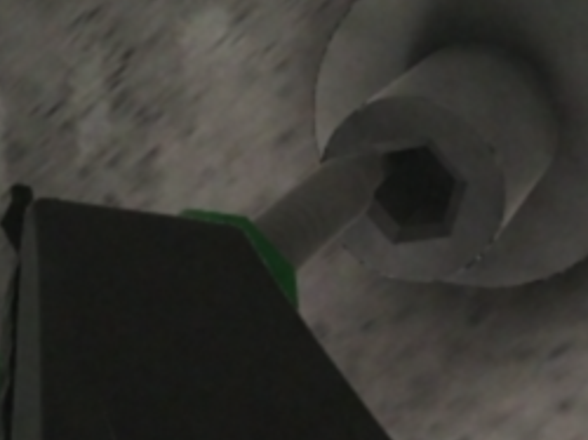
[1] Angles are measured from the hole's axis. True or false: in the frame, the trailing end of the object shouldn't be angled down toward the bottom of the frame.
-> True
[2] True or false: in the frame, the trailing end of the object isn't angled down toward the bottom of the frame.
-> False
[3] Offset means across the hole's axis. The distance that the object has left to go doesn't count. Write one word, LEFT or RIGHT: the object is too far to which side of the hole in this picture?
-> LEFT
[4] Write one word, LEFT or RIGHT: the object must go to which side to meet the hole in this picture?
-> RIGHT
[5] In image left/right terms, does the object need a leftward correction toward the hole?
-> No
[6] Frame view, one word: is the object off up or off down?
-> up
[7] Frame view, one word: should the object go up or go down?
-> down
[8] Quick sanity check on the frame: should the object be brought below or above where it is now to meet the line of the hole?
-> Below
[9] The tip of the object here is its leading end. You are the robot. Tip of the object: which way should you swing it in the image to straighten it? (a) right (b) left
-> b
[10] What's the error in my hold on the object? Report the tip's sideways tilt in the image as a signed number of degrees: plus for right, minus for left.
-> 9.5°
